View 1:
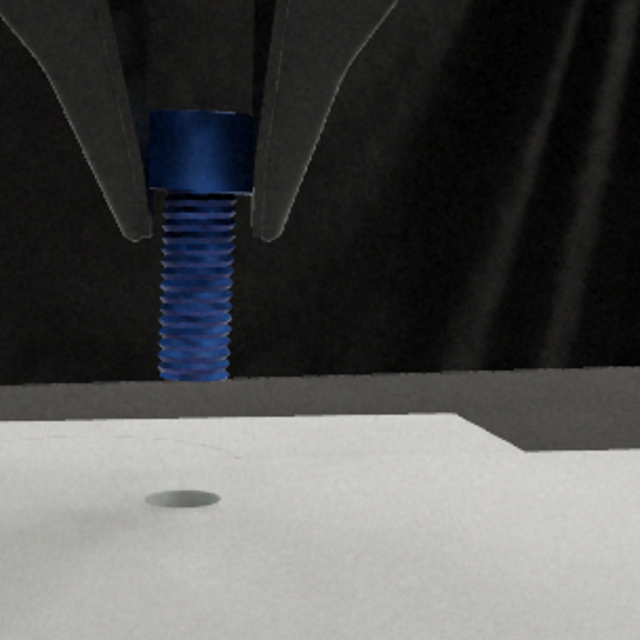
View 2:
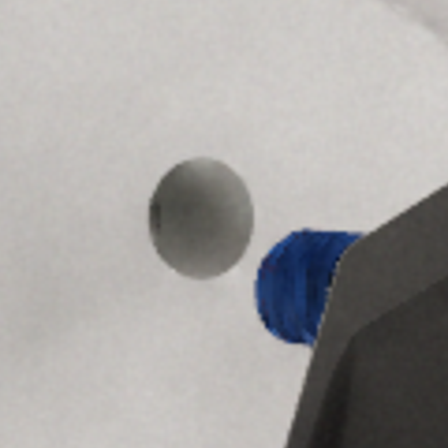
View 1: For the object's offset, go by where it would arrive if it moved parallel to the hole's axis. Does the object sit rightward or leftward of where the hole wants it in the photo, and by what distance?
Rightward, 1.3 mm
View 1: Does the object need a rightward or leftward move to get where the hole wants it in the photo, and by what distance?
Leftward, 1.3 mm
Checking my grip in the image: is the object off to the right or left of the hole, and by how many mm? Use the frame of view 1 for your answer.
Right, 1.3 mm
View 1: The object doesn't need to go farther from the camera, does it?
Yes, it does.
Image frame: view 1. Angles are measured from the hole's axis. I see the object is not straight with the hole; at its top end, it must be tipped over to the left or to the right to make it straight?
It must be tipped to the left.
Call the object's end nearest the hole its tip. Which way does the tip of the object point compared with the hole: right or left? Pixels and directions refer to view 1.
Left
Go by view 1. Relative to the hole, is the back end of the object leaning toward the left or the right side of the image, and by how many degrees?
Toward the right side, 3 degrees
